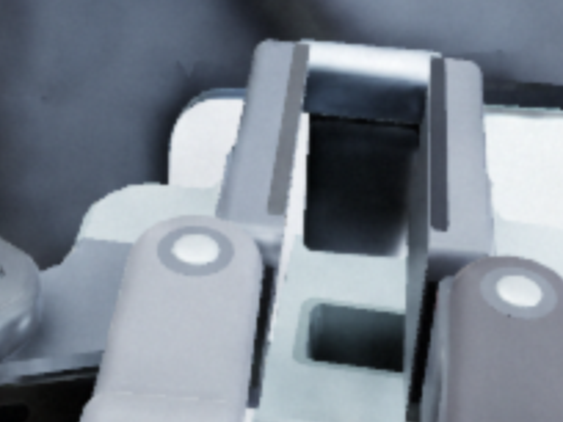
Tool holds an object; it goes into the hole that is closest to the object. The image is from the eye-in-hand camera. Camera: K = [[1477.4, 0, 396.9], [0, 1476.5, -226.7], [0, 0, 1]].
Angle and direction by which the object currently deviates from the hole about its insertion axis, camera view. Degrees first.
3° counterclockwise
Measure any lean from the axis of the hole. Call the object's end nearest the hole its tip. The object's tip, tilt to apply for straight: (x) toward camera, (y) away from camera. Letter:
y
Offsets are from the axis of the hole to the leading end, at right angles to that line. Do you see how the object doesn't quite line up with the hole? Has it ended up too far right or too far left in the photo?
It's ended up too far left.
